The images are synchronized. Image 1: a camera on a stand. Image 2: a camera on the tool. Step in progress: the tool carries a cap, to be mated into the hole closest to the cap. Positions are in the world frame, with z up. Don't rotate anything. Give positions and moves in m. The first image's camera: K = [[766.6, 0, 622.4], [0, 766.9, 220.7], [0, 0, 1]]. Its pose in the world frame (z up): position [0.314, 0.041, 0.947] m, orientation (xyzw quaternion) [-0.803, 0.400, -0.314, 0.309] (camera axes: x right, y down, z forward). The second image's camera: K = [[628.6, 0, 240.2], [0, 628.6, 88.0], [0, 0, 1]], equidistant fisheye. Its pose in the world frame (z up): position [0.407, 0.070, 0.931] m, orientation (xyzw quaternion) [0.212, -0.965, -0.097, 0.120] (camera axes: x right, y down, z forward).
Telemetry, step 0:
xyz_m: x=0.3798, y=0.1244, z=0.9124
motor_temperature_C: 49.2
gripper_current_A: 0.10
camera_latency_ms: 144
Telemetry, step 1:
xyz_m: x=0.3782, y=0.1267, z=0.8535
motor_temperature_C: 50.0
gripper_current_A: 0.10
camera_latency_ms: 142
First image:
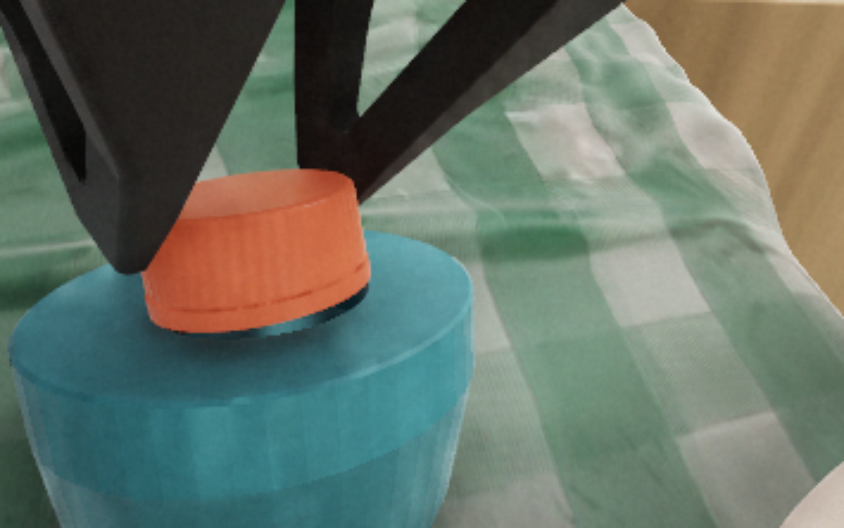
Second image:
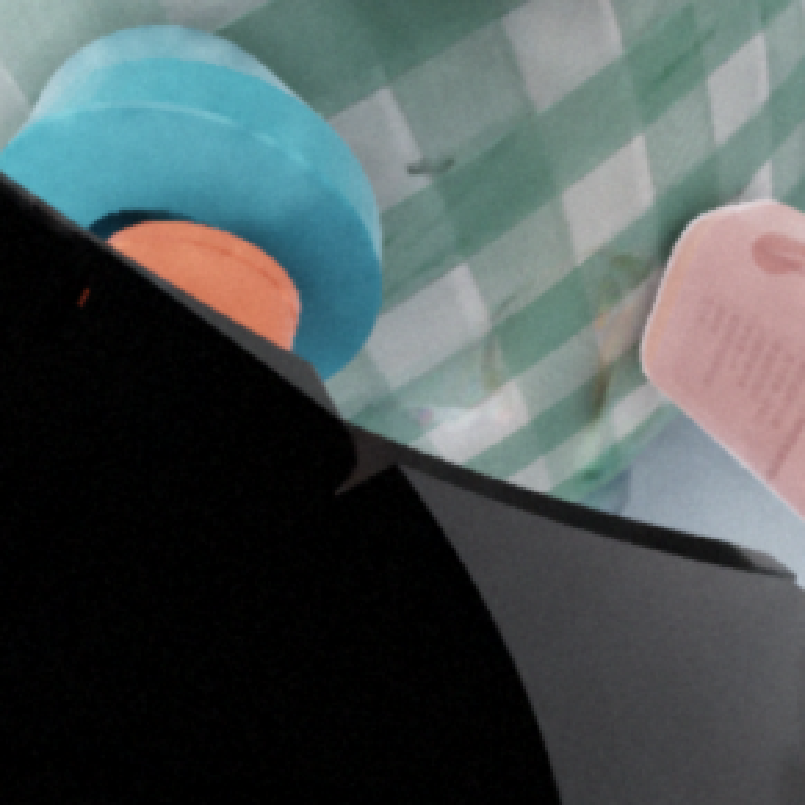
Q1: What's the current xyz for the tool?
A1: x=0.3782, y=0.1267, z=0.8535
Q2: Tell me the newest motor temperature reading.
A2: 50.0 C
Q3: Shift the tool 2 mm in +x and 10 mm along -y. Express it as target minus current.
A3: x=0.0020, y=-0.0100, z=0.0000
